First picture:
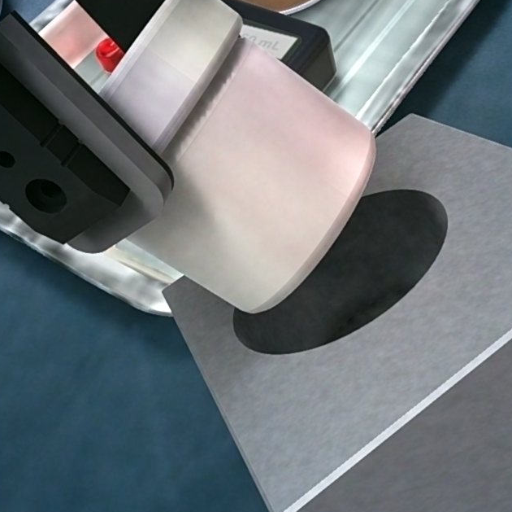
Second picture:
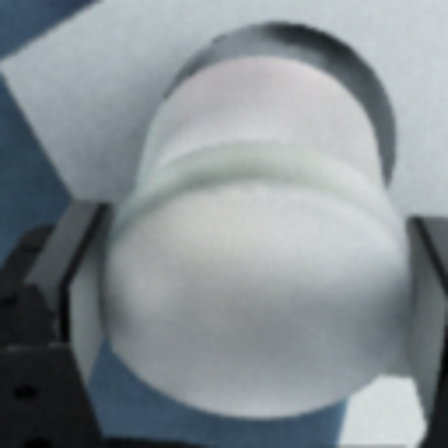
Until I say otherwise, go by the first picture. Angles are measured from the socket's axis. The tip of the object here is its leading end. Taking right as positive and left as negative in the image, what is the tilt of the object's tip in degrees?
22.3°
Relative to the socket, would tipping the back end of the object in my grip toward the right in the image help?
Yes
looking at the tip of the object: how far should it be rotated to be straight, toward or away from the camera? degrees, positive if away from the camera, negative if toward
+8.8°
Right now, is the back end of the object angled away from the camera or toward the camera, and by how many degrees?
Away from the camera, 8.8 degrees
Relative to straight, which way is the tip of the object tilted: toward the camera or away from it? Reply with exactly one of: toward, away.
toward
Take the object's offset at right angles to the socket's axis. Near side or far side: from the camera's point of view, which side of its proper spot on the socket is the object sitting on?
Far side
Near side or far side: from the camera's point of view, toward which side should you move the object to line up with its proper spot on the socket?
Near side
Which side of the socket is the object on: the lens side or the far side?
the far side
